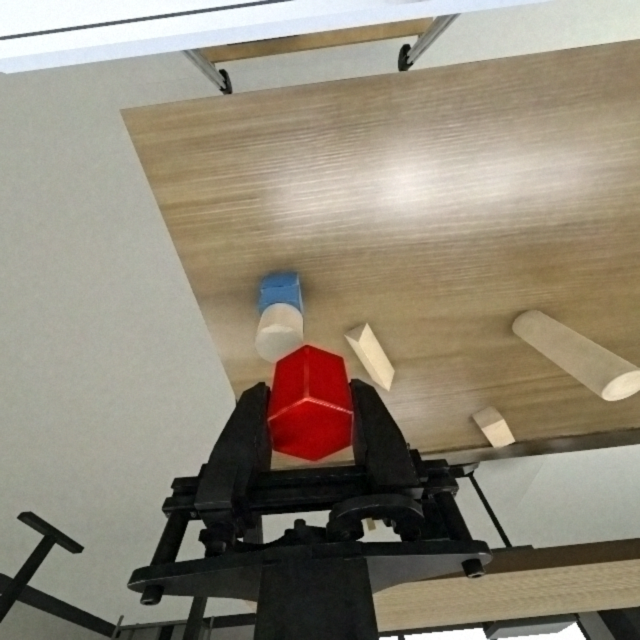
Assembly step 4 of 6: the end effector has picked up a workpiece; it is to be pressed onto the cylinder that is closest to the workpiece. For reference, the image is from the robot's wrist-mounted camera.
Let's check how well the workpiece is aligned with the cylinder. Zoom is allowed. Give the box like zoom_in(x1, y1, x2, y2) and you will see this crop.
zoom_in(220, 300, 390, 470)
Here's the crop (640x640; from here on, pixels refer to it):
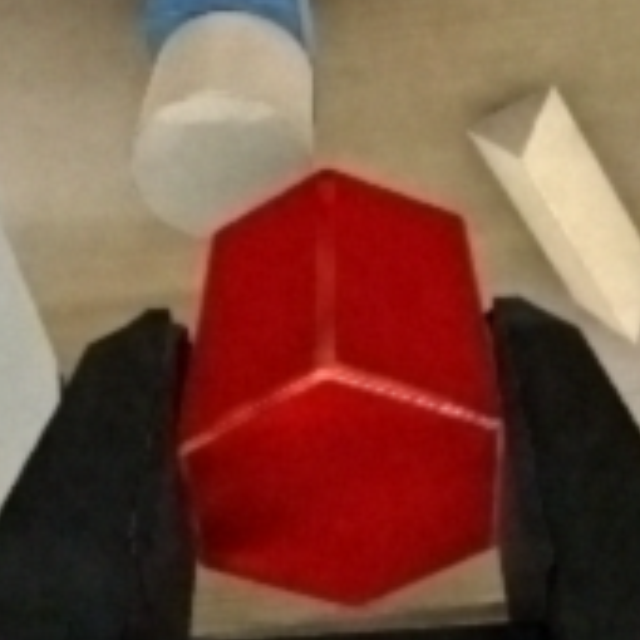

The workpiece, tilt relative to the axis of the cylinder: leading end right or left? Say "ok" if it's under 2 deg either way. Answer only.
ok

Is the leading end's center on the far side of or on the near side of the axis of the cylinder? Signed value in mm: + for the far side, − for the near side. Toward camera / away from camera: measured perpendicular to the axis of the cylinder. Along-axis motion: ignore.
9
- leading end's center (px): [341, 278]
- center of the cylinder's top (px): [220, 170]
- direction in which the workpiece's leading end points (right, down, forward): [-0.04, -0.46, 0.89]
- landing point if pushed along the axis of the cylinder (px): [340, 222]
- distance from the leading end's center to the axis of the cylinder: 22 mm
